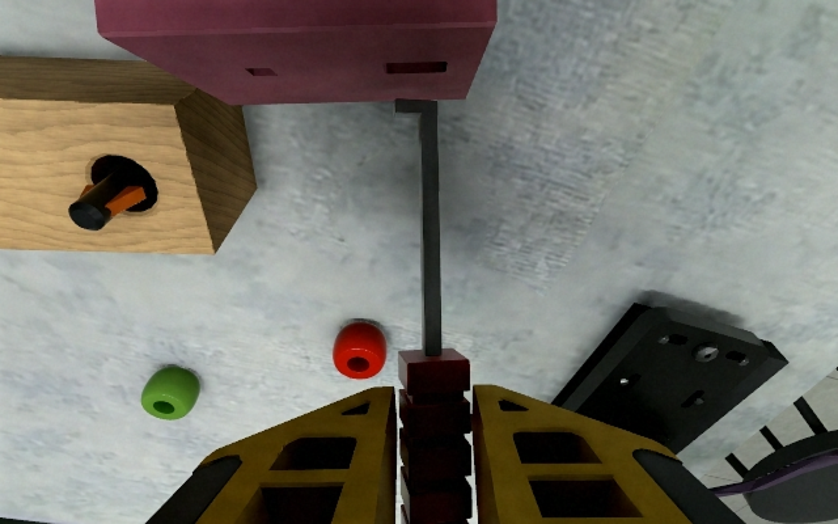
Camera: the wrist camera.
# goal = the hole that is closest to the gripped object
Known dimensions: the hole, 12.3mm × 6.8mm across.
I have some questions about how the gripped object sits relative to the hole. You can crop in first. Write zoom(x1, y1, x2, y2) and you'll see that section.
zoom(270, 0, 560, 290)
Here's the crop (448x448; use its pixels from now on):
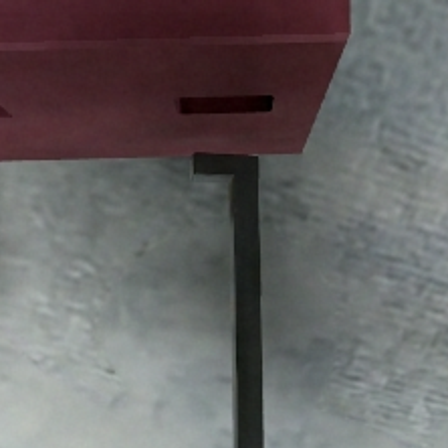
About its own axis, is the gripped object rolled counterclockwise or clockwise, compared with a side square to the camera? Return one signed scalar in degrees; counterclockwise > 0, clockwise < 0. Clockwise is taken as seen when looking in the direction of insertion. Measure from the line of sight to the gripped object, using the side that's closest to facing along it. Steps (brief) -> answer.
Across its leading end, its midline runs from [191, 155] to [256, 158]
Square to the camera, that would run from [191, 157] to [257, 156]
So it's rolled about 11° clockwise
Final answer: -11
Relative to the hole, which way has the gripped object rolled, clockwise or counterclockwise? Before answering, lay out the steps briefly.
Across its leading end, its midline runs from [191, 155] to [256, 158]
Matched to the hole, that would run from [191, 157] to [257, 156]
So it's rolled about 11° clockwise
Final answer: Clockwise
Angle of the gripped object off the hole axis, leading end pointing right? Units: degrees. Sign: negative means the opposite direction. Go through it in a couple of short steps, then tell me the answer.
Leading end at [224, 157]
30 mm back along its center line: [228, 393]
If it were straight, that would be at [229, 391]
The difference has a component of 1.5 px left
At about 7.66 px/mm, that's 1.5 / 7.66 = 0.2 mm
Its rear end leans asin(0.2 / 30) = 0° that way
Final answer: 0
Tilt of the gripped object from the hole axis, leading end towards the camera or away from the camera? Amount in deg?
Away, 7 deg
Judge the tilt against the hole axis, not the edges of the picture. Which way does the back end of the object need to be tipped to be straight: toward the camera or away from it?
The back end needs to be tipped away from the camera.
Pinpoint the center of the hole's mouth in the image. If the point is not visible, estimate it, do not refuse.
[223, 105]
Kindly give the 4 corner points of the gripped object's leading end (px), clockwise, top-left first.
[192, 151], [259, 154], [254, 163], [189, 159]
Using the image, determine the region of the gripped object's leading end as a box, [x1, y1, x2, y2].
[189, 151, 259, 163]
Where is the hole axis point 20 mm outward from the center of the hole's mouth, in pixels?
[227, 266]
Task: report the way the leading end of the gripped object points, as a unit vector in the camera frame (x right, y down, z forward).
[-0.02, -1.00, 0.00]
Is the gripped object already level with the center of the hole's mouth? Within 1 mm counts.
No
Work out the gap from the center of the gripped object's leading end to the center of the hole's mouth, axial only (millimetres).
6.3 mm
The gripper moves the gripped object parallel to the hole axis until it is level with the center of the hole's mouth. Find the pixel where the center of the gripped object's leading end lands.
[223, 105]
